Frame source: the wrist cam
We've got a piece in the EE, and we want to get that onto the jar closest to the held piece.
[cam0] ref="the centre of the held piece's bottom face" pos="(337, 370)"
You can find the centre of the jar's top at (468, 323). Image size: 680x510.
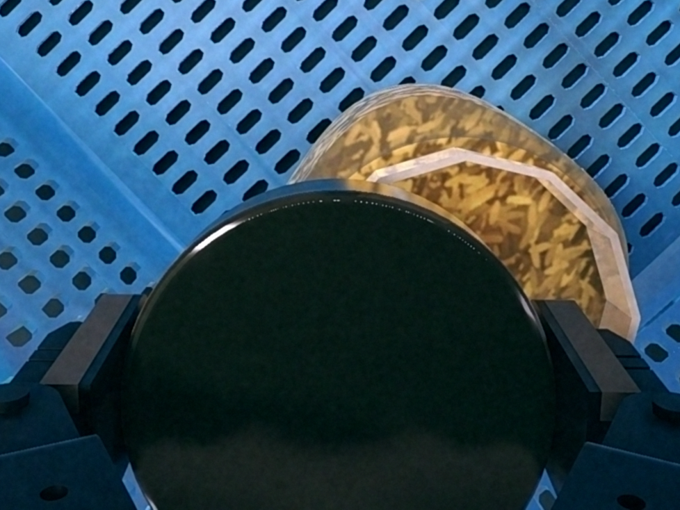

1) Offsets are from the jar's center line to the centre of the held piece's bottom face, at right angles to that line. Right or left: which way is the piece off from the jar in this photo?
It's off to the left.

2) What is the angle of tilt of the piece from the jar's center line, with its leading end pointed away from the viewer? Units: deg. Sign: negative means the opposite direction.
-1

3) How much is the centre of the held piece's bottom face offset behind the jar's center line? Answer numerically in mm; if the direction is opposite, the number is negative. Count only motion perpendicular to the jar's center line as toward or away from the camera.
0.6

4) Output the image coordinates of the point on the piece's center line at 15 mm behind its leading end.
(337, 402)

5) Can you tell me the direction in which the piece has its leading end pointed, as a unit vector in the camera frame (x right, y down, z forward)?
[0.01, -0.11, 0.99]

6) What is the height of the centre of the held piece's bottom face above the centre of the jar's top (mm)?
4.3 mm

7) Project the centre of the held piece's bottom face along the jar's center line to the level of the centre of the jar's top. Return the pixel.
(336, 362)

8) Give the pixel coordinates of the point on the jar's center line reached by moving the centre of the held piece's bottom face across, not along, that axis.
(472, 329)
